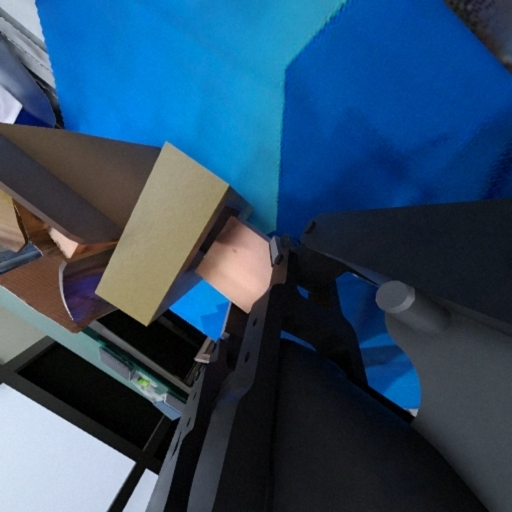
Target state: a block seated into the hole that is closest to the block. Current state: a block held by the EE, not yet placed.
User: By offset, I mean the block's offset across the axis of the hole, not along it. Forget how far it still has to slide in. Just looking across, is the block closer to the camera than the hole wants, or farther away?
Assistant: farther away
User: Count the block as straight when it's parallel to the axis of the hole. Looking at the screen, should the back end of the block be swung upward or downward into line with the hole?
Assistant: upward
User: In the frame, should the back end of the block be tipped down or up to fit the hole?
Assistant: up
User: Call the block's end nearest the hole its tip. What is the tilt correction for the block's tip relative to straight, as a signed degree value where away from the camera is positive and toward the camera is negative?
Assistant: -5°
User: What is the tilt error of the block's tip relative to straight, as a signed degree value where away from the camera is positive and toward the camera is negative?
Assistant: +5°
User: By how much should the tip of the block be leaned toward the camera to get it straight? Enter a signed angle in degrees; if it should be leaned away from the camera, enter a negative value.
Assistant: 5°
